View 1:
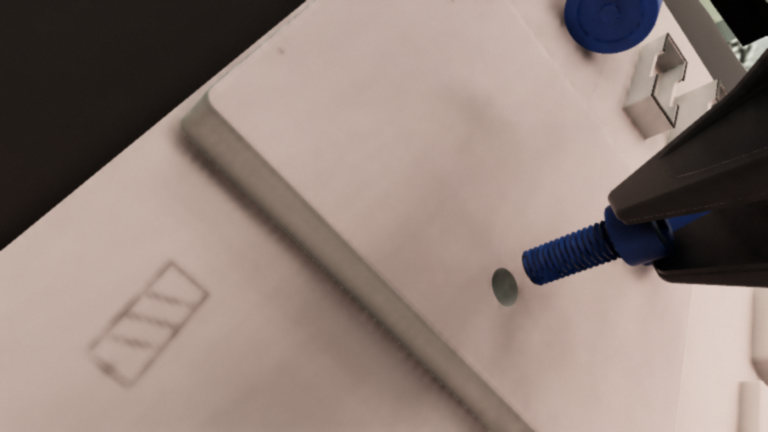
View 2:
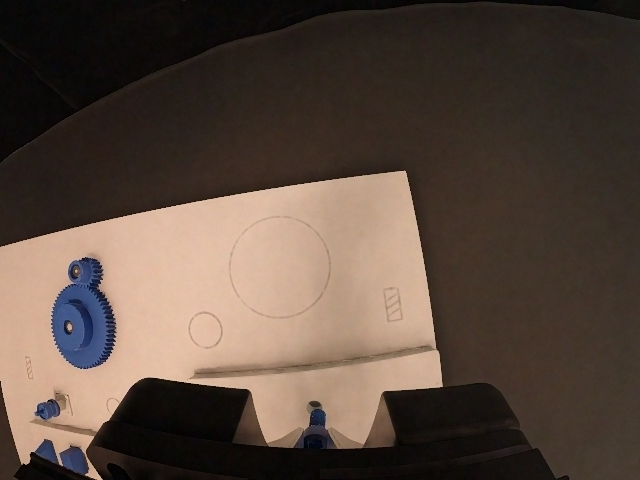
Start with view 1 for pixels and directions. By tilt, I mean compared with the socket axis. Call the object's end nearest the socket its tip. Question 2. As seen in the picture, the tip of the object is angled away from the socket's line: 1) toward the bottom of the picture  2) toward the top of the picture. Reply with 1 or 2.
1

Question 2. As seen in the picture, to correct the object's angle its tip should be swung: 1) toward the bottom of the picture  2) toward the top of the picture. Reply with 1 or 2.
2

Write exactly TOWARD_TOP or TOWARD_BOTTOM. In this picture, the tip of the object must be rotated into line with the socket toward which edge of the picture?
TOWARD_TOP

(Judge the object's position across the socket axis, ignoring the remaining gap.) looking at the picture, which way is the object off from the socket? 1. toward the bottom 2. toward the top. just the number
2

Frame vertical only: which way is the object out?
Toward the top

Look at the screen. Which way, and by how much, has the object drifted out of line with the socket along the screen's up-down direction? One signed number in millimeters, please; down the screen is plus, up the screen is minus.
-3 mm

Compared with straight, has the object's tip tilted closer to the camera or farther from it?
Closer to the camera.

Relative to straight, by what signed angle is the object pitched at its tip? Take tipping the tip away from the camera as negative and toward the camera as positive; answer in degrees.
+9°

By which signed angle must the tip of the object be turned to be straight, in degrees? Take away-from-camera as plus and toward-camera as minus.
+9°
